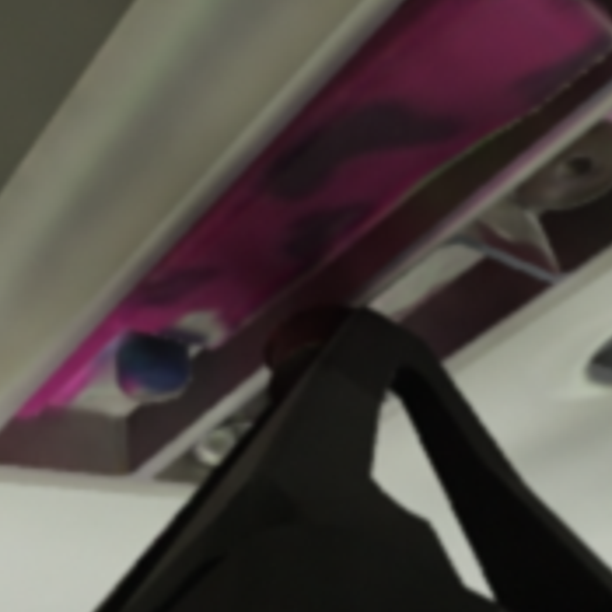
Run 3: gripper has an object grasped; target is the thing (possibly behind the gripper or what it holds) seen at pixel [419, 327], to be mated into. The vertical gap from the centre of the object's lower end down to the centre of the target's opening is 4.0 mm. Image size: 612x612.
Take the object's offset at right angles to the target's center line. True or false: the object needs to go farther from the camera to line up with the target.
True

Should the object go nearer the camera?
No

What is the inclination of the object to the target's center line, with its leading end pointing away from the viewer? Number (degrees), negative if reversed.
12

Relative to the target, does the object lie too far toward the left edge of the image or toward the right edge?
It lies too far toward the left edge.
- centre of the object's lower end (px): (322, 346)
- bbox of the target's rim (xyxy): [287, 238, 555, 394]
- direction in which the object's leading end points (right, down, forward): [-0.21, -0.66, 0.72]
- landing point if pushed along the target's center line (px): (318, 327)
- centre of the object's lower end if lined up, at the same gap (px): (424, 345)
